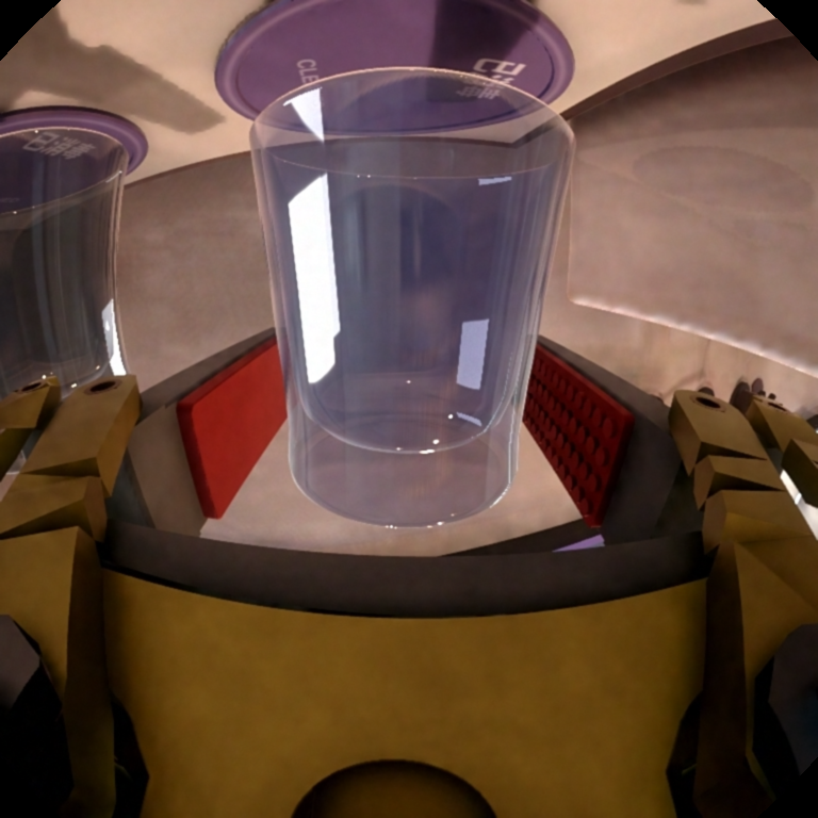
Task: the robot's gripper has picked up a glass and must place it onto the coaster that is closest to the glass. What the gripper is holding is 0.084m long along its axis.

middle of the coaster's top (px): (395, 82)
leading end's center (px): (412, 141)
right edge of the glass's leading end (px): (563, 159)
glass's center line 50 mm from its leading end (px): (405, 339)
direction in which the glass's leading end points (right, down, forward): [0.03, -0.93, -0.37]
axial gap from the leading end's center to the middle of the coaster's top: 19.5 mm
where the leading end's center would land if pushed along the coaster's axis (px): (409, 75)
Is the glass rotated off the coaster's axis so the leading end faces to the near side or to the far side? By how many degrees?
far side, 1 deg
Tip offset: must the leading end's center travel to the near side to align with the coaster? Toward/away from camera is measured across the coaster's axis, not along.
no
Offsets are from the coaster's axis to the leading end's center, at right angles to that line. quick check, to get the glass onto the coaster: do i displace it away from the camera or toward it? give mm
away from the camera, 4.0 mm
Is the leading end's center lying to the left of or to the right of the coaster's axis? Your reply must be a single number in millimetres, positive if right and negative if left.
3.6
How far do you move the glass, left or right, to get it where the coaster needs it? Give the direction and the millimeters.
3.6 mm left
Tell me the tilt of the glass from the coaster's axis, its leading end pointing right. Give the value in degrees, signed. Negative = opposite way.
4
